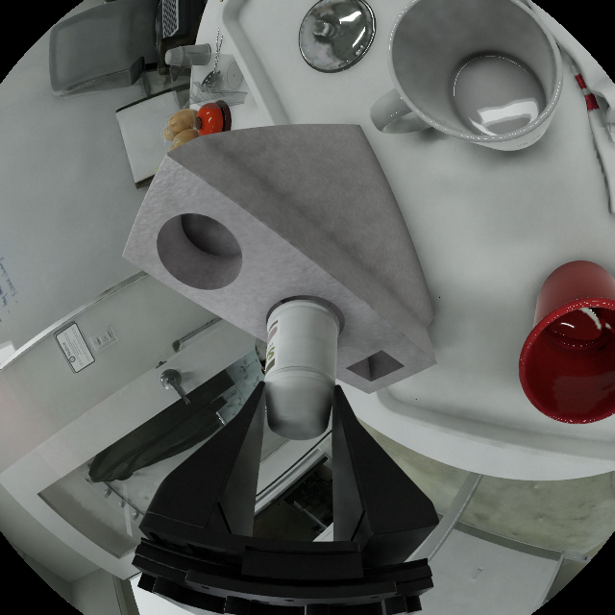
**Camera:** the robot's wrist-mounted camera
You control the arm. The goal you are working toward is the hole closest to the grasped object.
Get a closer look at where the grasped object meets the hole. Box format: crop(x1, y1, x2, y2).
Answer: crop(160, 230, 400, 470)
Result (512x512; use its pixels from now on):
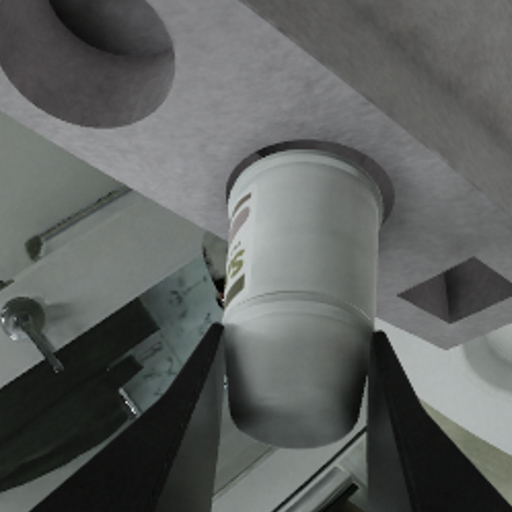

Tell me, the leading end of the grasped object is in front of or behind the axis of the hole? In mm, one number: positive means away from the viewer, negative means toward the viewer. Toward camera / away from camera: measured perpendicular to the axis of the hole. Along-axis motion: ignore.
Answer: 0

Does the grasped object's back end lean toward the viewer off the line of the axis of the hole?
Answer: yes

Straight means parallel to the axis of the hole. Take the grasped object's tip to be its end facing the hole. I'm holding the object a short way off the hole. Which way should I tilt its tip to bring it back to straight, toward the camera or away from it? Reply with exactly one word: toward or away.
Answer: toward

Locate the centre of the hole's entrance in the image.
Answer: (309, 200)

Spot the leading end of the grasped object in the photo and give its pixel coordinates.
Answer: (305, 209)

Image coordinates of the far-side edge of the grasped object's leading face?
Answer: (303, 260)

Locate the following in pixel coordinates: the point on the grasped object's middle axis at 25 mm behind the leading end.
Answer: (302, 273)

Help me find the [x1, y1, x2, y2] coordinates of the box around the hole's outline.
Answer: [226, 139, 394, 249]

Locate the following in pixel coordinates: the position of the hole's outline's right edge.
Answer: (393, 204)

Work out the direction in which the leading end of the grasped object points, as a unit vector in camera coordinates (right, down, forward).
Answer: [0.02, -0.63, 0.78]

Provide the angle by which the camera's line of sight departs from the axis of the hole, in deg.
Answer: 49.7

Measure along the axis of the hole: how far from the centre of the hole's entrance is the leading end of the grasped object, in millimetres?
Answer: 3 mm

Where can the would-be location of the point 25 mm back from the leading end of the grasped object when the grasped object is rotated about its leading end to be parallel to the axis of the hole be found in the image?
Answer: (302, 280)

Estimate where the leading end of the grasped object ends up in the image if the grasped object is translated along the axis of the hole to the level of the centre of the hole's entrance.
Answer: (306, 200)
